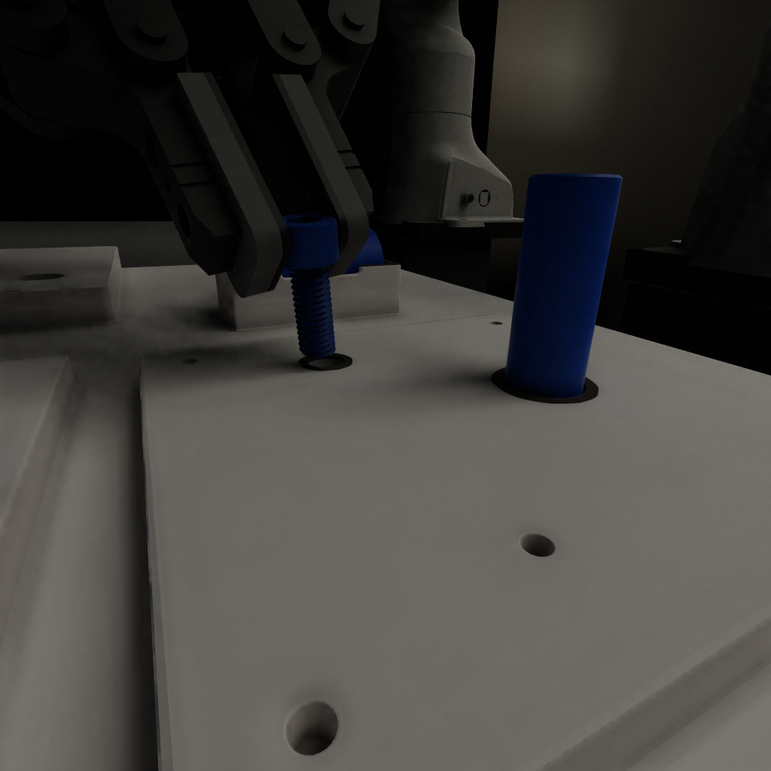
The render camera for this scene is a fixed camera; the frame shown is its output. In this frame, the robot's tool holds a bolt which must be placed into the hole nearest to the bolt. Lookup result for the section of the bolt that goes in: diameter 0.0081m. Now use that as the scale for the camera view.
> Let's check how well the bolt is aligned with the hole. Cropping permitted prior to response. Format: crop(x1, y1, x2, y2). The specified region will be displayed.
crop(240, 160, 480, 400)
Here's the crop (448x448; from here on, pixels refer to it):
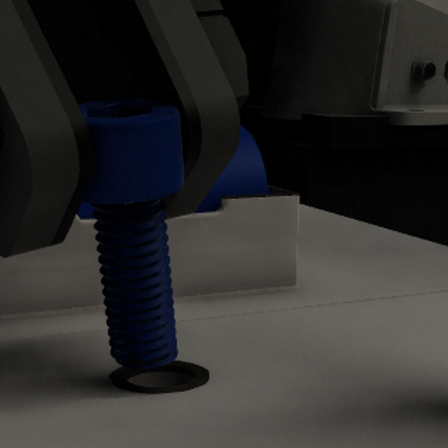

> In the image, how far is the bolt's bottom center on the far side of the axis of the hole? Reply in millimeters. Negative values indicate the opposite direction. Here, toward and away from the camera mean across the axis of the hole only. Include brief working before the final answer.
Bottom at (144,354), hole at (160,375)
Gap along the axis ≈ 3.8 mm
Pushed straight in, it lands at (145,383)
Its miss has a component of 7.5 px closer to the camera
Scale that way ≈ 2.65 px/mm
Offset = 7.5 / 2.65 = 2.8 mm
Answer: -2.8

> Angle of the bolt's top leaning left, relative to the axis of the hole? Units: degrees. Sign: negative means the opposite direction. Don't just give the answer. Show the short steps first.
Bottom at (144,354)
20 mm back along its center line: (127,190)
If it were straight, that would be at (137,184)
The difference has a component of 10.7 px left
At about 9.09 px/mm, that's 10.7 / 9.09 = 1.2 mm
Its top leans asin(1.2 / 20) = 3° that way, so its bottom points right
Answer: 3

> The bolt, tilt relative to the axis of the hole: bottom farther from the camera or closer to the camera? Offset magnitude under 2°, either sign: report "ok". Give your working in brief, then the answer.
If it were straight, the bolt would be seen about 72° from end-on
It's seen about 64° from end-on
Its top leans 72 - 64 = 8° closer to the camera, so its bottom points farther from the camera
Answer: Farther
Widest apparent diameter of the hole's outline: 70 px
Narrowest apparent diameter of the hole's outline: 23 px
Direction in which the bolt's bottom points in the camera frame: [0.02, 0.86, 0.52]
